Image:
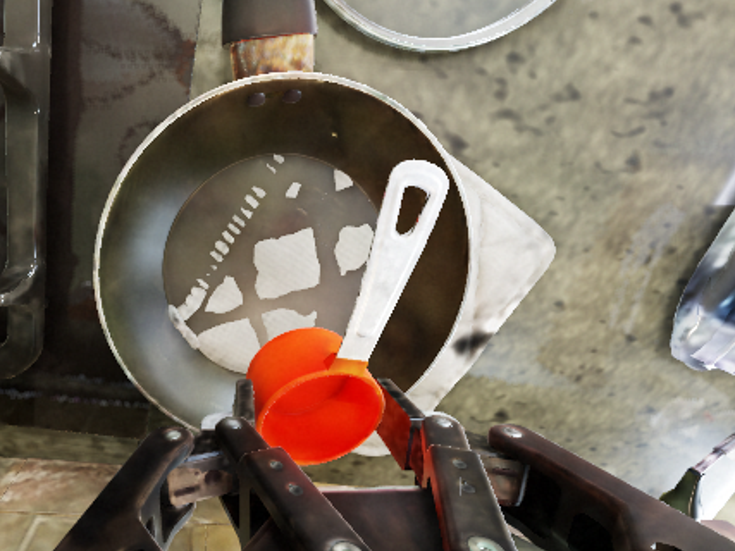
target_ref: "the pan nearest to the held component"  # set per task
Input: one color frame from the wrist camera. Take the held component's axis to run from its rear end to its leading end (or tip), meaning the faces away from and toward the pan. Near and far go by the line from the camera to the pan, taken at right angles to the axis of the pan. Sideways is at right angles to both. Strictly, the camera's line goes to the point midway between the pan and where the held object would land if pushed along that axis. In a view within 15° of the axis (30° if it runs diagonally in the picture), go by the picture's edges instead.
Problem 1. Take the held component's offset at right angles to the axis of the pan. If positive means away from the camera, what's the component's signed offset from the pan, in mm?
+23.4 mm
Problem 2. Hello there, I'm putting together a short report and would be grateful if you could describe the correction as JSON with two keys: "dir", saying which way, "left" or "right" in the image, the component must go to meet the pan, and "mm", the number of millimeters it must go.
{"dir": "right", "mm": 14.0}
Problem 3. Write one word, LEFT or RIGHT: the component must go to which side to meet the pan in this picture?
RIGHT
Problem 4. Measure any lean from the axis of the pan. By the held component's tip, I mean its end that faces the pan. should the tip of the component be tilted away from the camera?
yes
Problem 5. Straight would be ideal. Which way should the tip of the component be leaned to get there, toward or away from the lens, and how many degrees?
Away from the lens, 12°
